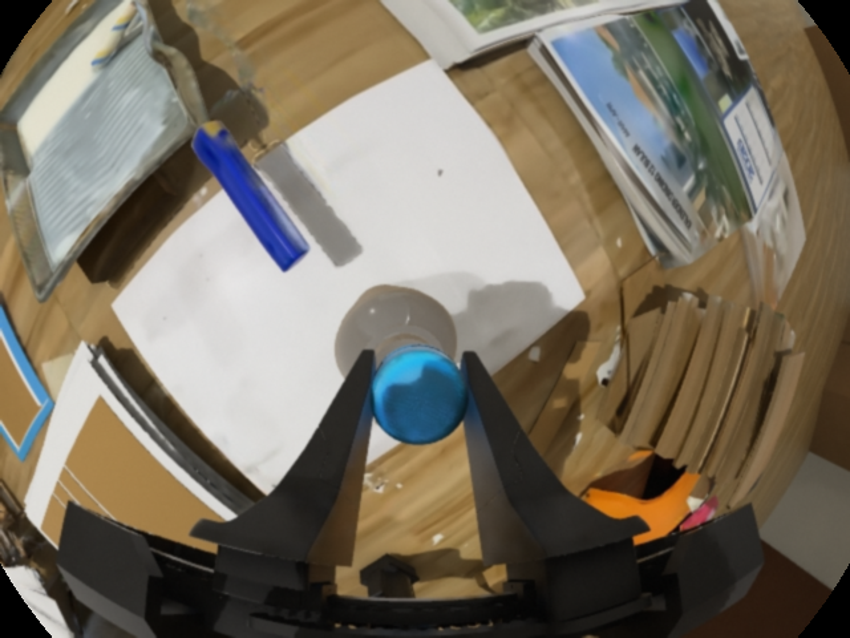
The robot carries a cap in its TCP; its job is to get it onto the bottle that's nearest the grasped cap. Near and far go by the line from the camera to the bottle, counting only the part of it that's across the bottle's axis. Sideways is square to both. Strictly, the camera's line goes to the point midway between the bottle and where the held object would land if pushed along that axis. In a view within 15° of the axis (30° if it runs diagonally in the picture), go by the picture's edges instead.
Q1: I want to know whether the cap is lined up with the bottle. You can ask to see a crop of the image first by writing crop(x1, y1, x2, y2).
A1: crop(330, 250, 510, 430)
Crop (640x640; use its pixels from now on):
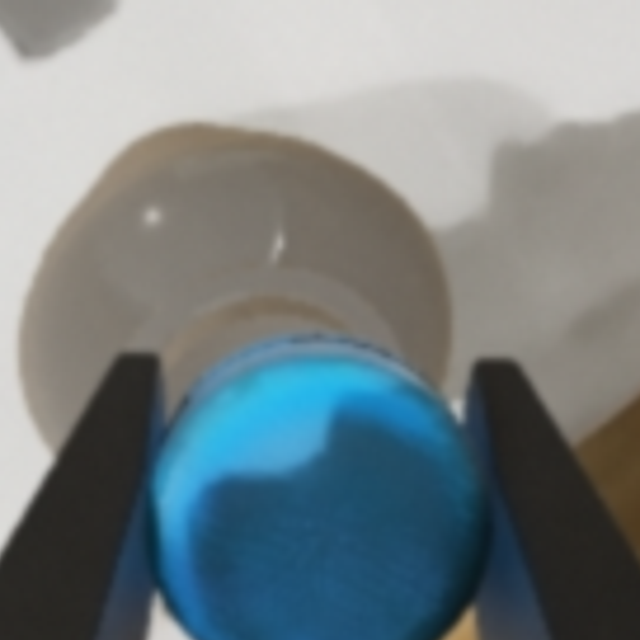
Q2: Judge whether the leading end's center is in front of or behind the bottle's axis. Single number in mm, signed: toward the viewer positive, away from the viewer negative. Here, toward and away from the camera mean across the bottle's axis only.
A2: -5
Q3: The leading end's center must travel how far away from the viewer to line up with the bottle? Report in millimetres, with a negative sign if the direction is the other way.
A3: -5
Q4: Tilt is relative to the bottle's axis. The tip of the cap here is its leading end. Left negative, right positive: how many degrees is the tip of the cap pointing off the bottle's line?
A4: 4°
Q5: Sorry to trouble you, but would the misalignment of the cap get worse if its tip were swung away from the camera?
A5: Yes
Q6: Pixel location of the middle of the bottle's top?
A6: (272, 436)
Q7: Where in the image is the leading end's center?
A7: (314, 491)
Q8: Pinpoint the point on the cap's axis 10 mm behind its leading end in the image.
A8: (319, 517)
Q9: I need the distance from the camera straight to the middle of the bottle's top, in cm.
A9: 12.5 cm
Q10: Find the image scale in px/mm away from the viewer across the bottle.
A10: 9.0
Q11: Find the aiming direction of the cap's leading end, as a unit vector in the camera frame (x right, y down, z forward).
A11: [-0.07, -0.03, 1.00]
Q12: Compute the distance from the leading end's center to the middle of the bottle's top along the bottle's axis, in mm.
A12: 7
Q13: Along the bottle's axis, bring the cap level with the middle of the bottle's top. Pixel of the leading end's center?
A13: (302, 468)
